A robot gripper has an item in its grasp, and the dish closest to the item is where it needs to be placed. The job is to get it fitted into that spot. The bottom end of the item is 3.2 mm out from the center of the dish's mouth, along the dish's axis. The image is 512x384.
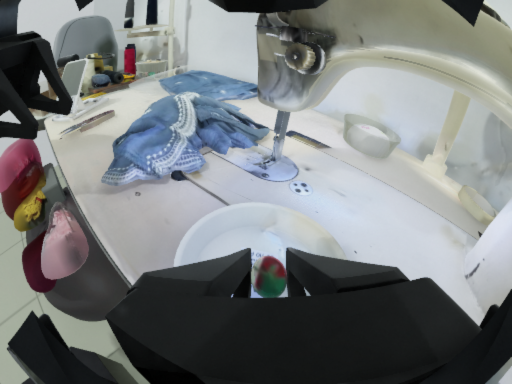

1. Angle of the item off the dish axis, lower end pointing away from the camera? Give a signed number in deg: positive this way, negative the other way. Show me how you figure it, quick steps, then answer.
Lower end at (268, 279)
10 mm back along its center line: (268, 272)
If it were straight, that would be at (272, 270)
The difference has a component of 3.0 px towards the camera
At about 1.63 px/mm, that's 3.0 / 1.63 = 1.8 mm
Its rear end leans asin(1.8 / 10) = 10° that way, so its lower end points away from the camera
=> +10
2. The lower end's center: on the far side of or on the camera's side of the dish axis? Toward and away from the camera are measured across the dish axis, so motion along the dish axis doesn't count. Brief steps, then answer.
Lower end at (268, 279), dish at (268, 263)
Gap along the axis ≈ 3.2 mm
Pushed straight in, it lands at (267, 282)
Its miss has a component of 17.5 px towards the camera
Scale that way ≈ 1.45 px/mm
Offset = 17.5 / 1.45 = 12.1 mm
=> camera's side
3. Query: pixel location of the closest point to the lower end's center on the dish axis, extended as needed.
(269, 260)
